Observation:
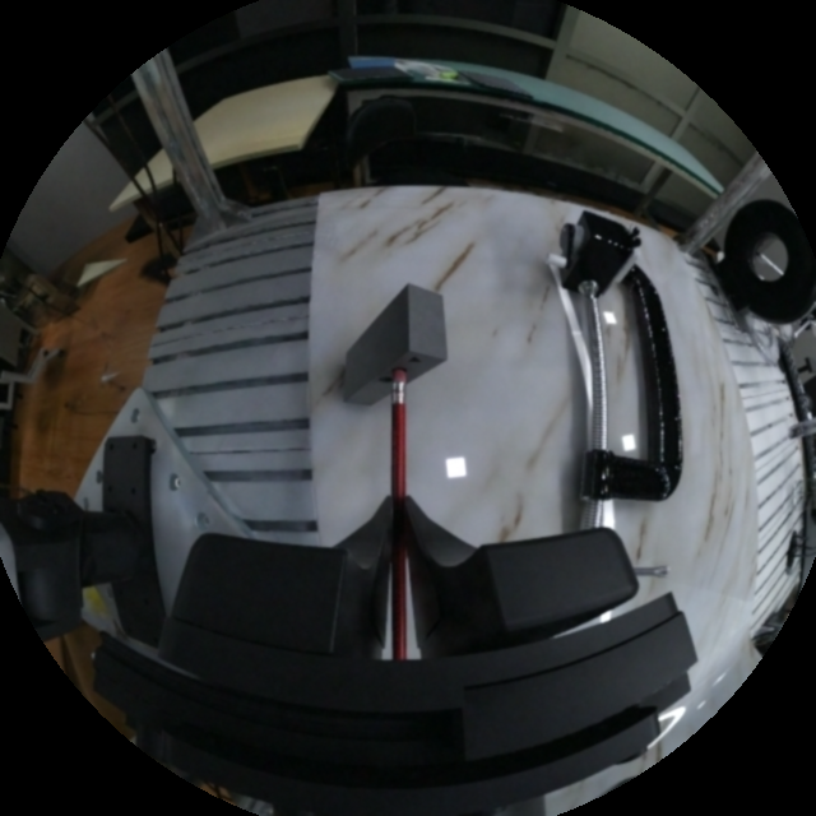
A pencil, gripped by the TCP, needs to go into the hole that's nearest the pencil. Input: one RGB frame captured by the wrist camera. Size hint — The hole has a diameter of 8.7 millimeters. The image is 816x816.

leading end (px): (398, 372)
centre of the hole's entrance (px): (399, 370)
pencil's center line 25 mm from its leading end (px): (398, 415)
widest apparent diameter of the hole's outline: 16 px
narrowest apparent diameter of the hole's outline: 6 px
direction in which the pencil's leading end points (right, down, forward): [-0.01, -0.94, 0.33]
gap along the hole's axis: 1 mm
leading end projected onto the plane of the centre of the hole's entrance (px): (398, 370)
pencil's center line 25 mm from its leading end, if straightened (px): (399, 416)
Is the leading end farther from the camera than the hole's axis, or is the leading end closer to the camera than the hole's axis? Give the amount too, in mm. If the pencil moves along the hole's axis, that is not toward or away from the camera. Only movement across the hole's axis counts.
0 mm
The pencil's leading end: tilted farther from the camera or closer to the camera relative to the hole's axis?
farther
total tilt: 4°
